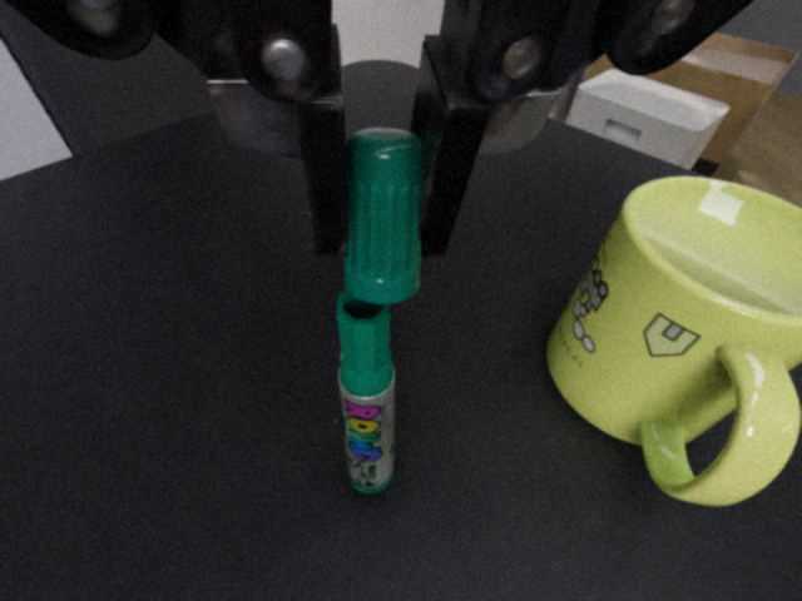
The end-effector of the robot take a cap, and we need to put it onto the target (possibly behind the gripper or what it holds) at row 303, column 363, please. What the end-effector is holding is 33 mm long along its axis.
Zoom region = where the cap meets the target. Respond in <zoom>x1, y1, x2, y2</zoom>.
<zoom>220, 40, 560, 380</zoom>
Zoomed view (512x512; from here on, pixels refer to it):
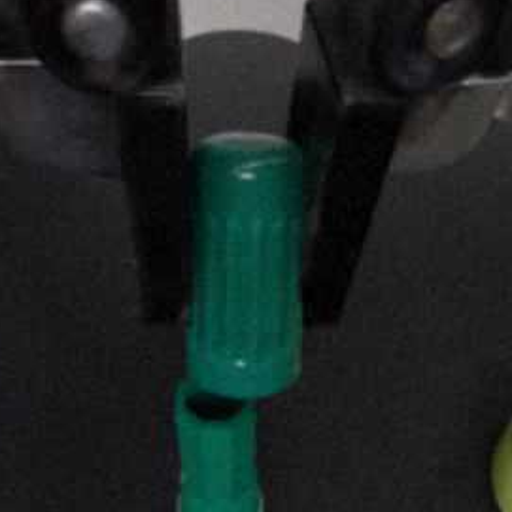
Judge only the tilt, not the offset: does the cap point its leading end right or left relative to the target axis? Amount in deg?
1 deg left
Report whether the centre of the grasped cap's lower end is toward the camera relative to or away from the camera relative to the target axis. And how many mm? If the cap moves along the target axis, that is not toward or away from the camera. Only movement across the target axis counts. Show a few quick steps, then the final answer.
Leading end at (244, 367), target at (215, 396)
Gap along the axis ≈ 3.3 mm
Pushed straight on, it lands at (244, 382)
Its miss has a component of 14.1 px away from the camera
Scale that way ≈ 4.81 px/mm
Offset = 14.1 / 4.81 = 2.9 mm
Answer: 2.9 mm away
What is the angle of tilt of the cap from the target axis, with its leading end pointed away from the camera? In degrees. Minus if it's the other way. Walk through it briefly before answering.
If it were straight, the cap would be seen about 43° from end-on
It's seen about 58° from end-on
Its tail end leans 58 - 43 = 15° away from the camera, so its leading end points toward the camera
Answer: -15
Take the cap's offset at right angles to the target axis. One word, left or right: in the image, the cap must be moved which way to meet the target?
left
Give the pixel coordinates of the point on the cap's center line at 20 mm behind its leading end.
(247, 242)
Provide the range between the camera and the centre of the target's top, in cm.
9.5 cm
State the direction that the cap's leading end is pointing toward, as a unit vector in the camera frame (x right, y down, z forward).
[-0.05, 0.83, 0.56]
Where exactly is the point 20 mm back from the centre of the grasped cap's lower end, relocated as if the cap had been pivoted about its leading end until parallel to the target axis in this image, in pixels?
(245, 261)
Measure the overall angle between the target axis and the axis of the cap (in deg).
15
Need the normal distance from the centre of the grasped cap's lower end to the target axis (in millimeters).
5.3
